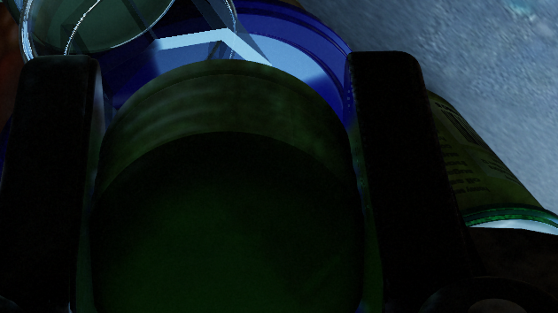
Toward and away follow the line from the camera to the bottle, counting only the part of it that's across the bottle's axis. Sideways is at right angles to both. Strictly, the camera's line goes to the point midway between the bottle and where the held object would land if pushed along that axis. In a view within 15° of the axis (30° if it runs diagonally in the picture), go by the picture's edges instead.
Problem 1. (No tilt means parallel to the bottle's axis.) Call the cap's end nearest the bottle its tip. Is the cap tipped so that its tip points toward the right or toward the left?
Its tip points toward the right.
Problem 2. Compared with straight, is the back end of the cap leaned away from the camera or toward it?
Toward the camera
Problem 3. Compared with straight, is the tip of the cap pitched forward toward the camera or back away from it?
The tip is pitched back away from the camera.
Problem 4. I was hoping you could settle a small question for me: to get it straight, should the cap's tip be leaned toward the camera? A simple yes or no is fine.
Yes
